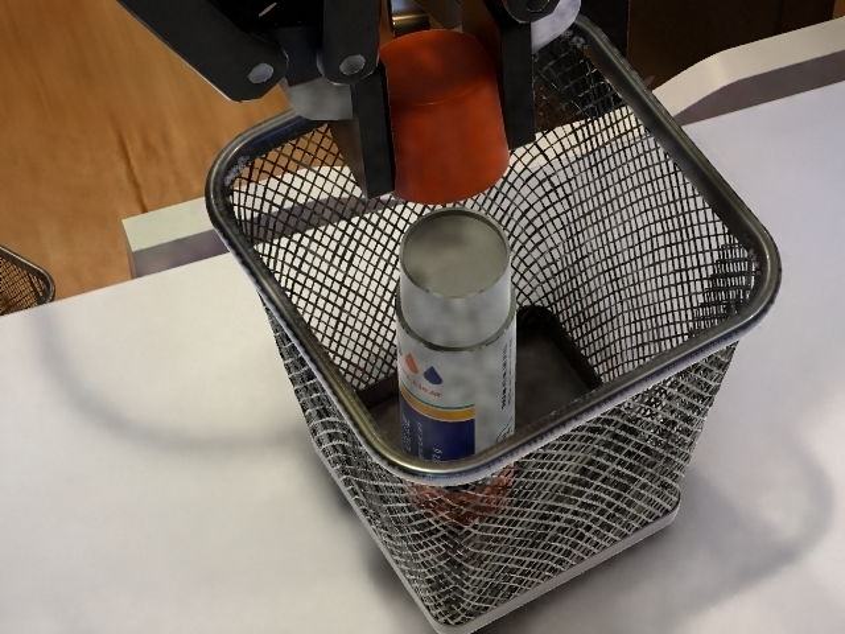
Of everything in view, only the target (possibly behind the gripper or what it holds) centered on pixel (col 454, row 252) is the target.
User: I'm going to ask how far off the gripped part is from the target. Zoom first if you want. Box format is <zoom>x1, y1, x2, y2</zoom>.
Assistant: <zoom>250, 20, 630, 400</zoom>
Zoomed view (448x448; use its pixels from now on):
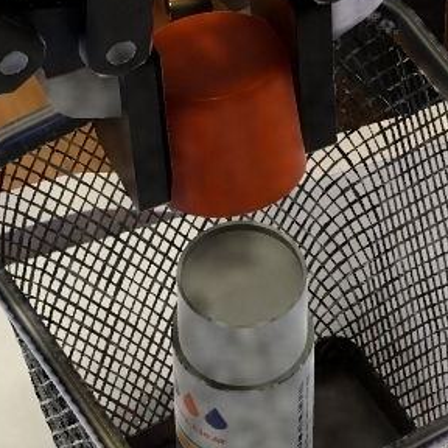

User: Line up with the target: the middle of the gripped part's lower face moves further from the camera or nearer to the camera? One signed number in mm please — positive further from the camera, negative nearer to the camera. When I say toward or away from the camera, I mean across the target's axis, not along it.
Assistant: -5.1

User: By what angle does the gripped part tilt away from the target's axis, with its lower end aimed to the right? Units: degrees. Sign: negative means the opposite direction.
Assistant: 7

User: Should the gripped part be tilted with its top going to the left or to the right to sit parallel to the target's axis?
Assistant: right

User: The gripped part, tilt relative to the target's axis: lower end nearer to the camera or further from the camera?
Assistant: nearer

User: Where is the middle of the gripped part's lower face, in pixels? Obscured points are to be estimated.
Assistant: (229, 170)

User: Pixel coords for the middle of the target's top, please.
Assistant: (241, 273)

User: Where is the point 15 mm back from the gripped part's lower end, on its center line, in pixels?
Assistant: (217, 102)

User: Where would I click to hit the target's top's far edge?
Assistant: (240, 219)

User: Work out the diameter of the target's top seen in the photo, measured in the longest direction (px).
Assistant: 132

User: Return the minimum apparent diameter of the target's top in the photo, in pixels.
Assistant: 107

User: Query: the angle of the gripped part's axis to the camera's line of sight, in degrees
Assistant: 54

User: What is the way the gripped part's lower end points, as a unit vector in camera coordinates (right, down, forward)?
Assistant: [0.15, 0.76, 0.64]

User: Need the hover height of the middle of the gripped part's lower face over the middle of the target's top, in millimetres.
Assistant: 24.8

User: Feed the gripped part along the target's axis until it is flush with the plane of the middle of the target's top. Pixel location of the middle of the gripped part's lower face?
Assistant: (231, 251)

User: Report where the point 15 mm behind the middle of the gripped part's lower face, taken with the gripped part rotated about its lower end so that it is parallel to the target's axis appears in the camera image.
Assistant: (228, 119)
